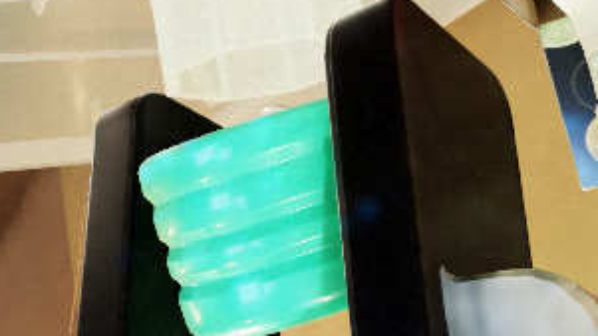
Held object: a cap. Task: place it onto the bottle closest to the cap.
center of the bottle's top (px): (265,71)
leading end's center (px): (266,123)
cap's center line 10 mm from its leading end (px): (298,223)
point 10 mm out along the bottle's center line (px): (284,174)
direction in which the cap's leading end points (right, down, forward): [-0.31, -0.95, 0.02]
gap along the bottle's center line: 4 mm
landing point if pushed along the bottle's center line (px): (258,78)

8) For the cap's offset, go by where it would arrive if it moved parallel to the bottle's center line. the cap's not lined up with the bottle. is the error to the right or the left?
to the left

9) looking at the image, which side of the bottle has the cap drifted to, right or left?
left

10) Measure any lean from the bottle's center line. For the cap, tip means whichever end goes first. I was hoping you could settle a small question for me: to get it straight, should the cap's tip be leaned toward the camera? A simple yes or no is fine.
No

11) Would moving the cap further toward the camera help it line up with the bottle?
Yes

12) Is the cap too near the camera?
No
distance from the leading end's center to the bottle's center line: 2 mm
